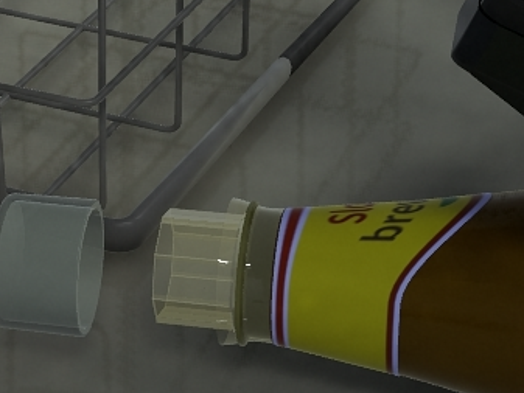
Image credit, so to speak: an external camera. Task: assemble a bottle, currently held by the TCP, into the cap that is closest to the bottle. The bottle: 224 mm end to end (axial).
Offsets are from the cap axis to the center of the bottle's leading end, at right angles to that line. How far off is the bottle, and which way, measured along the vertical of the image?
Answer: 2 mm toward the top

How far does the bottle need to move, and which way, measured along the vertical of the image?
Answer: 2 mm toward the bottom
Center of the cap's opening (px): [90, 268]
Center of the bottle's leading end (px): [163, 265]
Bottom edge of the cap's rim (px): [84, 329]
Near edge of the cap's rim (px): [78, 267]
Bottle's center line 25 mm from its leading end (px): [272, 275]
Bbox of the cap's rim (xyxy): [77, 208, 102, 328]
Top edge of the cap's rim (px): [96, 207]
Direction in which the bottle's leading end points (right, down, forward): [-0.97, -0.08, 0.23]
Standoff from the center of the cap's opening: 17 mm
